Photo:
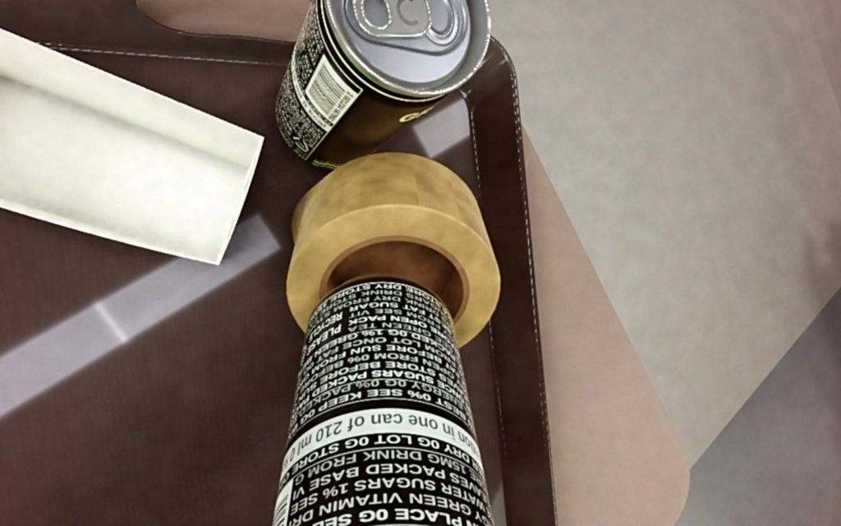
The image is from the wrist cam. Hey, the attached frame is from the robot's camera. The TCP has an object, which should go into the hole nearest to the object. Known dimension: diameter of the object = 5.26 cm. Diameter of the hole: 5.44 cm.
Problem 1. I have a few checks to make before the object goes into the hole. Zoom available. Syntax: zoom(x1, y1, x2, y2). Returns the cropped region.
zoom(220, 116, 630, 526)
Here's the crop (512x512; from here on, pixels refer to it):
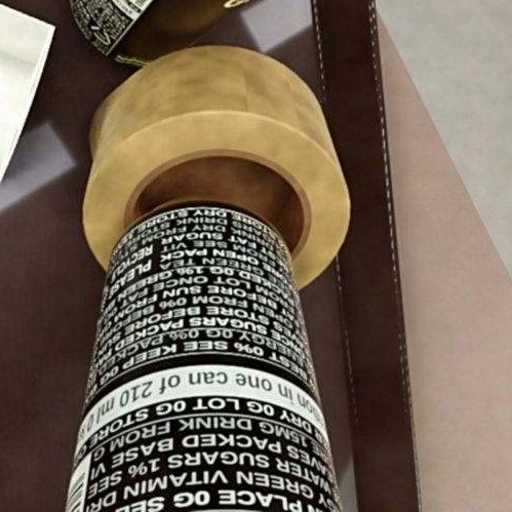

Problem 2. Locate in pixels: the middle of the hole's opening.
x=218, y=226

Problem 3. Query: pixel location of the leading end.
x=200, y=251

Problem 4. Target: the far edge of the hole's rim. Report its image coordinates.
x=219, y=286

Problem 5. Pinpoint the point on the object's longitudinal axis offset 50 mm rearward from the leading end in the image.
x=203, y=394

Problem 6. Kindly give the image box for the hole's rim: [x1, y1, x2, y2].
[131, 156, 304, 285]

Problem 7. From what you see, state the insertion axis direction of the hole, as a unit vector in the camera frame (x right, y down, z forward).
[-0.07, -0.60, 0.79]

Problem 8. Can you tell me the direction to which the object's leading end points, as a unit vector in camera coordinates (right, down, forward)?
[-0.08, -0.57, 0.82]

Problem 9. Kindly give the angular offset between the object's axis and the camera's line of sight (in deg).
41°

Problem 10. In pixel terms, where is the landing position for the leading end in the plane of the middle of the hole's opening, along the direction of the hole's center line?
x=200, y=229

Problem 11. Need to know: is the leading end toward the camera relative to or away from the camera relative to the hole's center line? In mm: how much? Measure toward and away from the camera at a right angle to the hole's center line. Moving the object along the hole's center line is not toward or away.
away, 0.8 mm

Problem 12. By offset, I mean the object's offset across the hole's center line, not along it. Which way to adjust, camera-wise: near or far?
Near.

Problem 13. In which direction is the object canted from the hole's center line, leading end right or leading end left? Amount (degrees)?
left, 1°

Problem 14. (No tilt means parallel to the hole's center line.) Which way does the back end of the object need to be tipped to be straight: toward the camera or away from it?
The back end needs to be tipped away from the camera.
